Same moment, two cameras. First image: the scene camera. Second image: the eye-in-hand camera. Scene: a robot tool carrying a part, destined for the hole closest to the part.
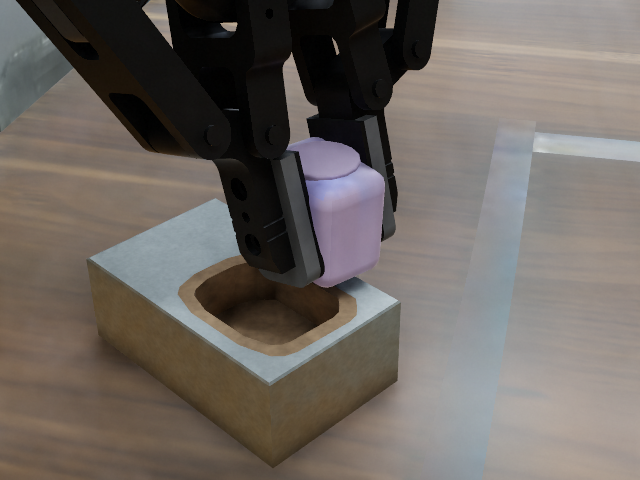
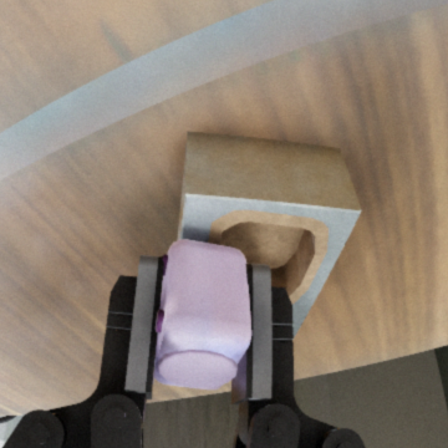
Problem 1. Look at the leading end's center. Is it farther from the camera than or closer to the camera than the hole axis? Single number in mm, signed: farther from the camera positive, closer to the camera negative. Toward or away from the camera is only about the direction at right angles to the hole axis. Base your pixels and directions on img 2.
-5.1

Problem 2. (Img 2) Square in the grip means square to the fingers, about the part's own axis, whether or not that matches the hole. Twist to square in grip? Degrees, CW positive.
-6°

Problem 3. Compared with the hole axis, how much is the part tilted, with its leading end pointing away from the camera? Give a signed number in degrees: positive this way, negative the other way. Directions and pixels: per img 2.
1

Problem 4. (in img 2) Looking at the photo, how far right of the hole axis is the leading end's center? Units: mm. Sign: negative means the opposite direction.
-19.7

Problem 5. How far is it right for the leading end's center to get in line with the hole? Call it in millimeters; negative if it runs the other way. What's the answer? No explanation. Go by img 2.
19.7
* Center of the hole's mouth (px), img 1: (264, 299)
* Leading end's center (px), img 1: (319, 258)
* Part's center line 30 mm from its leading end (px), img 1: (319, 168)
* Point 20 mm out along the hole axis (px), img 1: (262, 240)
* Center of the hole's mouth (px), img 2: (262, 266)
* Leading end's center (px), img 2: (199, 272)
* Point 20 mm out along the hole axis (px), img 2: (267, 320)
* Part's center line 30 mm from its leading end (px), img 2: (197, 361)
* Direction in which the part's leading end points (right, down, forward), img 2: [0.07, -0.77, 0.63]
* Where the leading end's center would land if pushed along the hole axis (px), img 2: (199, 258)
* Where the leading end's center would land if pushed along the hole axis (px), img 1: (319, 272)

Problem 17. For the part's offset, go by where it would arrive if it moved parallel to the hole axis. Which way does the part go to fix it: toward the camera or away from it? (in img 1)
Toward the camera, 12.6 mm.

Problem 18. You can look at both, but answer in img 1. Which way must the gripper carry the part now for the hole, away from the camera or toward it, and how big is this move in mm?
Toward the camera, 12.6 mm.
